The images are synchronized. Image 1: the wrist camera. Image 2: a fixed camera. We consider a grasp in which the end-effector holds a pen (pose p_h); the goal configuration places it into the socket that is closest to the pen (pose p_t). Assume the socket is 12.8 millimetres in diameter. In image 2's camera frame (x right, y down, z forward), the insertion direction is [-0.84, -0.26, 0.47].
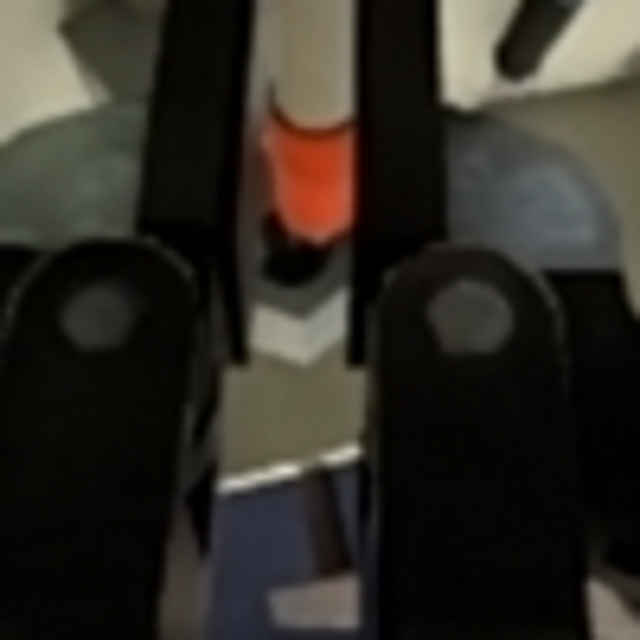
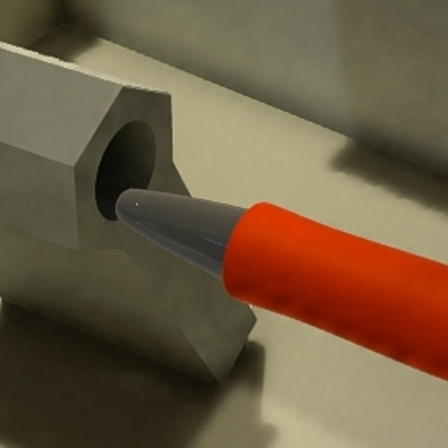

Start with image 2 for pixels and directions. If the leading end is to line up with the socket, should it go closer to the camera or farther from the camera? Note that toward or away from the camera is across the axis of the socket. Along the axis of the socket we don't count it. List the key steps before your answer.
Image 2: leading end at (123, 203), socket at (126, 170)
Image 1: leading end at (318, 228), socket at (290, 246)
Let g be the gap along the axis, d the offset away from image 2's camera, and s the offset downward in image 2
s ≈ 3.9 mm
In image 2 it looks 1.0 mm out along the axis: 0.86 g + 0.51 d - 0.01 s = 1.0
In image 1 it looks 4.4 mm across the axis (right is positive): -0.84 d + 0.55 s = 4.4
Solving: g = 2.8 mm, d = -2.7 mm
So: Farther
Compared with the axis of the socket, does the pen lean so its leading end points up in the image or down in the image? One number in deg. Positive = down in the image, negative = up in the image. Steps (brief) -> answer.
Leading end at (123, 203)
30 mm back along its center line: (346, 285)
If it were straight, that would be at (346, 281)
The difference has a component of 3.6 px down in the image
At about 9.11 px/mm, that's 3.6 / 9.11 = 0.4 mm
Its back end leans asin(0.4 / 30) = 1° that way, so its leading end points up in the image
So: -1
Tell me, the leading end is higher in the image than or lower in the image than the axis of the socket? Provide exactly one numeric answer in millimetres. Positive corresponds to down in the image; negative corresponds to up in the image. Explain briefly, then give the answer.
Leading end at (123, 203), socket at (126, 170)
Gap along the axis ≈ 2.8 mm
Pushed straight in, it lands at (104, 197)
Its miss has a component of 32.1 px down in the image
Scale that way ≈ 8.3 px/mm
Offset = 32.1 / 8.3 = 3.9 mm
So: 3.9
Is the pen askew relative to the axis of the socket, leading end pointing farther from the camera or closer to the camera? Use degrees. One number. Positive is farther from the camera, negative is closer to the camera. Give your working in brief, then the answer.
If it were straight, the pen would be seen about 60° from end-on
It's seen about 60° from end-on
Its back end leans 60 - 60 = 0°
So: 0
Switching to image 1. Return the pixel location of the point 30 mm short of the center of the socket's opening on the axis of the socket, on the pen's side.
(286, 191)
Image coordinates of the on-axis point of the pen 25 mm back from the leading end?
(318, 177)
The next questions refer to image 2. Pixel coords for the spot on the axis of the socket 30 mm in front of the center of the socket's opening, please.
(344, 244)
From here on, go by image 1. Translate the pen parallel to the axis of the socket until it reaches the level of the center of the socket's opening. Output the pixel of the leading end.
(318, 233)
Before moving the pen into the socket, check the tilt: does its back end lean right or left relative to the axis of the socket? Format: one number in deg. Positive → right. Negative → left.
0
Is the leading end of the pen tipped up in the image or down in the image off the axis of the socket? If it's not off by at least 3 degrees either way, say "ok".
ok
